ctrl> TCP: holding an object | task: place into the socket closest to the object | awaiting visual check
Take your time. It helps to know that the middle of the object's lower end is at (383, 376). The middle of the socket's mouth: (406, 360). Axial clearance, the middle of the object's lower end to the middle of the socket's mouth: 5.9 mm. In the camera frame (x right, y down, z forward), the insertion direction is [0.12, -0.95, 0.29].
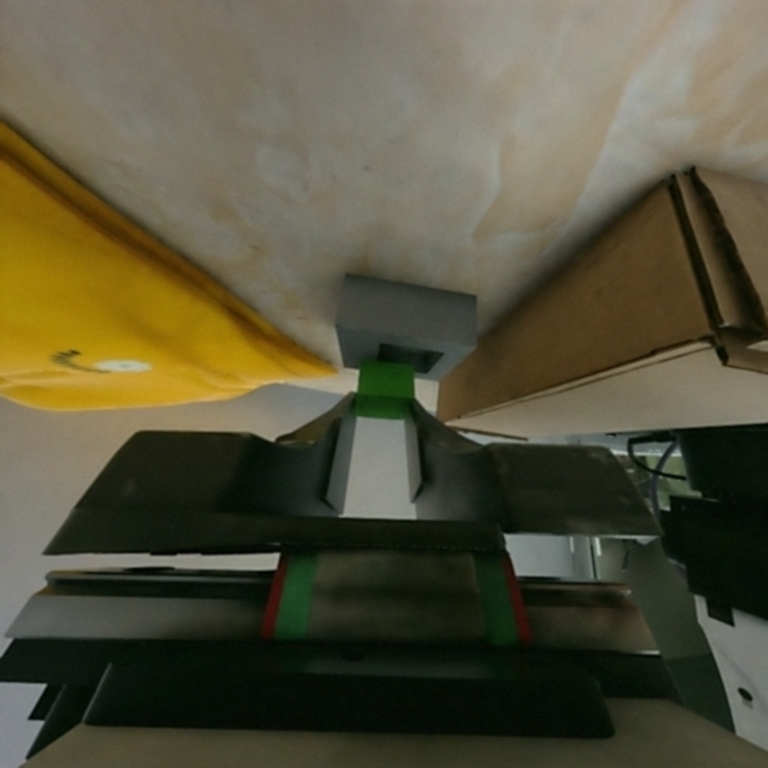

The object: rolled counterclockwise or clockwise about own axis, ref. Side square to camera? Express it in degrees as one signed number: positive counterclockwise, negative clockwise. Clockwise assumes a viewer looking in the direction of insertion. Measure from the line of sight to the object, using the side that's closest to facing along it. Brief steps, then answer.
Across its leading end, its midline runs from (358, 374) to (407, 379)
Square to the camera, that would run from (358, 376) to (408, 377)
So it's rolled about 8° clockwise
Answer: -8
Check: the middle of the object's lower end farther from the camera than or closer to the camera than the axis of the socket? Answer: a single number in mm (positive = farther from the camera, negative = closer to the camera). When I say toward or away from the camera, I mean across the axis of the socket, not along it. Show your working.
Leading end at (383, 376), socket at (406, 360)
Gap along the axis ≈ 5.9 mm
Pushed straight in, it lands at (384, 368)
Its miss has a component of 10.1 px farther from the camera
Scale that way ≈ 0.62 px/mm
Offset = 10.1 / 0.62 = 16.3 mm
Answer: 16.3
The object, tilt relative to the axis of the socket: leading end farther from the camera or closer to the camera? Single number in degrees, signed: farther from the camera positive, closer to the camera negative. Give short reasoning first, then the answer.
If it were straight, the object would be seen about 71° from end-on
It's seen about 57° from end-on
Its rear end leans 71 - 57 = 14° closer to the camera, so its leading end points farther from the camera
Answer: 14
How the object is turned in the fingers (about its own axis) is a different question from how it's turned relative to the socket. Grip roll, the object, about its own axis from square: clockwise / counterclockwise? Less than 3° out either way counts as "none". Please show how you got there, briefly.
Across its leading end, its midline runs from (358, 374) to (407, 379)
Square in the fingers, that would run from (358, 376) to (408, 377)
So it's rolled about 9° clockwise
Answer: Clockwise
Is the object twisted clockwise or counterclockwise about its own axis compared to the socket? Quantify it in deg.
2° clockwise
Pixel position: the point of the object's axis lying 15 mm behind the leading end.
(382, 397)
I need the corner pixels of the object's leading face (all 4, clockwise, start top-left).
(360, 359), (413, 365), (402, 391), (357, 386)
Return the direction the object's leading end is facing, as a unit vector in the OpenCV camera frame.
[0.02, -0.86, 0.52]
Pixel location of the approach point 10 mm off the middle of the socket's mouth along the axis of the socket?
(404, 376)
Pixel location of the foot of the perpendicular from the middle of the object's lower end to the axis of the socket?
(405, 370)
